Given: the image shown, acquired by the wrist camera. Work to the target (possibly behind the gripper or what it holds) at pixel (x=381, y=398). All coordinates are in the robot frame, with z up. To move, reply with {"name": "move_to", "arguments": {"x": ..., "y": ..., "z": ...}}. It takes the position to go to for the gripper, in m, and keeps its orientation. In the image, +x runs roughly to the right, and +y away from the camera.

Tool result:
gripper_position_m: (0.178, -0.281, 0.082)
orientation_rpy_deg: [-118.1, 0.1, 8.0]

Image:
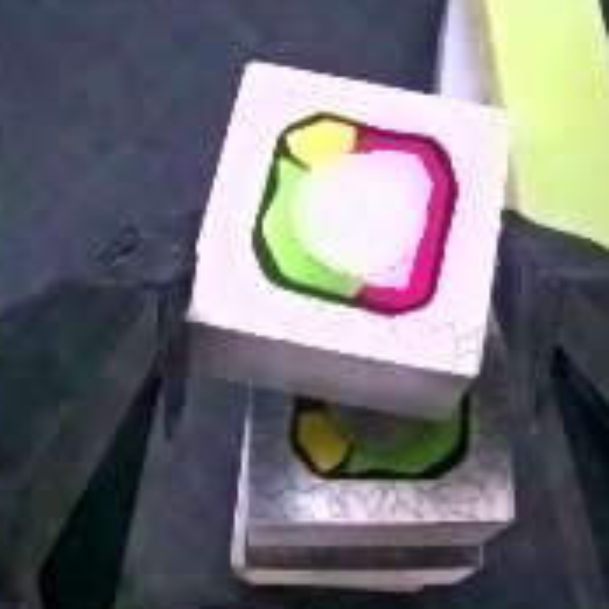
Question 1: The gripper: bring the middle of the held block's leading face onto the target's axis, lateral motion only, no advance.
{"name": "move_to", "arguments": {"x": 0.186, "y": -0.297, "z": 0.082}}
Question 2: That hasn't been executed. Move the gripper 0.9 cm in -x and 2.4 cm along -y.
{"name": "move_to", "arguments": {"x": 0.169, "y": -0.305, "z": 0.082}}
